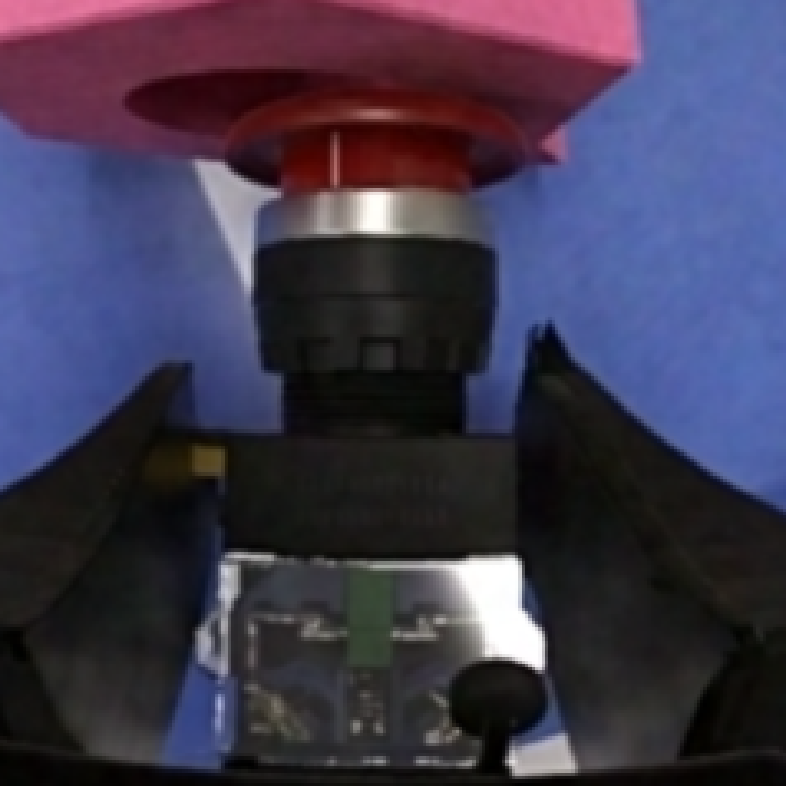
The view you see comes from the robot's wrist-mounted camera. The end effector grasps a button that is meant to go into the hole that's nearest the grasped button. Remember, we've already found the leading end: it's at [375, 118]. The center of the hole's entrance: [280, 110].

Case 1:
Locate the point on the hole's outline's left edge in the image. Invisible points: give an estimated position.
[126, 108]
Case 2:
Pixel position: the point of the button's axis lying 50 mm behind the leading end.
[372, 531]
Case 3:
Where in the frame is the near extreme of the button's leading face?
[382, 74]
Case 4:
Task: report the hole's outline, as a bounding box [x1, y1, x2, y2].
[123, 68, 437, 141]
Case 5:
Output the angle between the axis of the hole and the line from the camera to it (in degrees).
76.9 deg
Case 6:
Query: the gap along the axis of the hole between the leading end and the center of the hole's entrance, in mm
1.5 mm
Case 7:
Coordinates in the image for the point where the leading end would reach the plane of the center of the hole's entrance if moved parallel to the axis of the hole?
[375, 106]
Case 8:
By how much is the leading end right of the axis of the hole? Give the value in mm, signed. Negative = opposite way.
11.9
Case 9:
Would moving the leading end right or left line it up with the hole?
left
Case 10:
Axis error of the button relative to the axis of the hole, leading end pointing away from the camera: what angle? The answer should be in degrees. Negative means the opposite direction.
5.1
